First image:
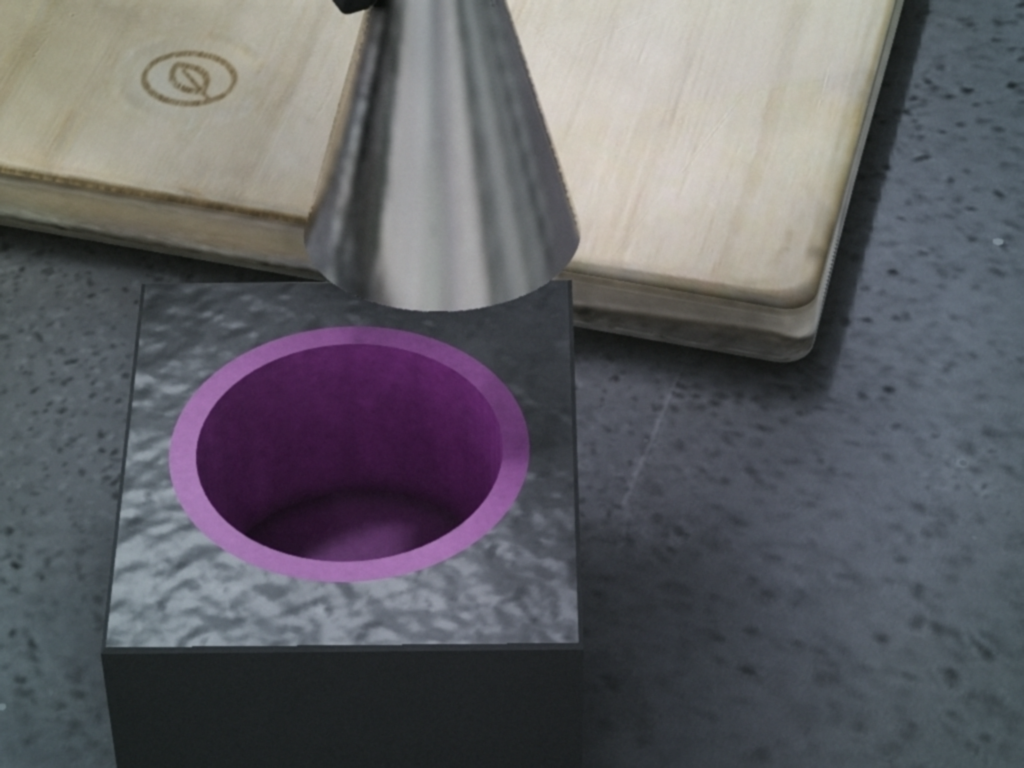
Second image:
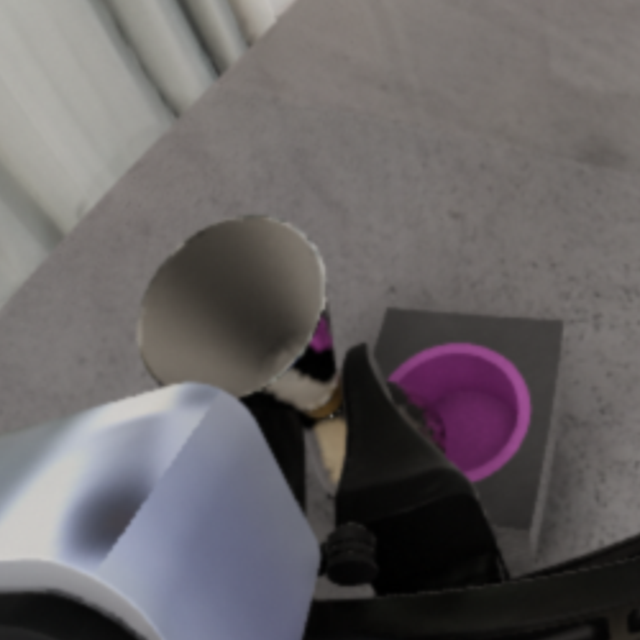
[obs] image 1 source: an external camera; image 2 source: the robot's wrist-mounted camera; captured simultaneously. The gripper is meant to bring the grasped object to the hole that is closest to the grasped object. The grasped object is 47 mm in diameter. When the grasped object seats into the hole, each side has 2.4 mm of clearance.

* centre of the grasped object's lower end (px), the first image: (442, 232)
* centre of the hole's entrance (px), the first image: (349, 449)
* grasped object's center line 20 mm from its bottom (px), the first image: (439, 132)
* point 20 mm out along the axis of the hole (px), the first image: (344, 363)
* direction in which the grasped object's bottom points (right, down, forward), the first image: [0.01, 0.80, 0.60]
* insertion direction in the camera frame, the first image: [0.01, 0.72, 0.69]
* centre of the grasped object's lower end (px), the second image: (378, 445)
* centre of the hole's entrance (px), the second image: (451, 411)
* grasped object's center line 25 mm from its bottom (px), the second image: (357, 426)
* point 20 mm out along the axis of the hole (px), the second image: (443, 389)
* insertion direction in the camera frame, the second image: [0.31, 0.69, 0.65]
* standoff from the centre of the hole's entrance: 25 mm
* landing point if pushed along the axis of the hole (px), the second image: (393, 468)
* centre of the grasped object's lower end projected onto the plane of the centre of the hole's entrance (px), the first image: (445, 340)
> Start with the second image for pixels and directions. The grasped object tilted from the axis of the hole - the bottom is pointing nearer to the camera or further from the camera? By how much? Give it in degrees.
further, 5.9°
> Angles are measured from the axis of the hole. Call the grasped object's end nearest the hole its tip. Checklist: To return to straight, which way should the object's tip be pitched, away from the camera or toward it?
The tip should be pitched 5.9° toward the camera.
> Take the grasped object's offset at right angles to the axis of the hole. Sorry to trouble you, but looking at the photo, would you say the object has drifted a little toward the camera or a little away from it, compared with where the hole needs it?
toward
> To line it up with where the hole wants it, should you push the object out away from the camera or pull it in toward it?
Push out
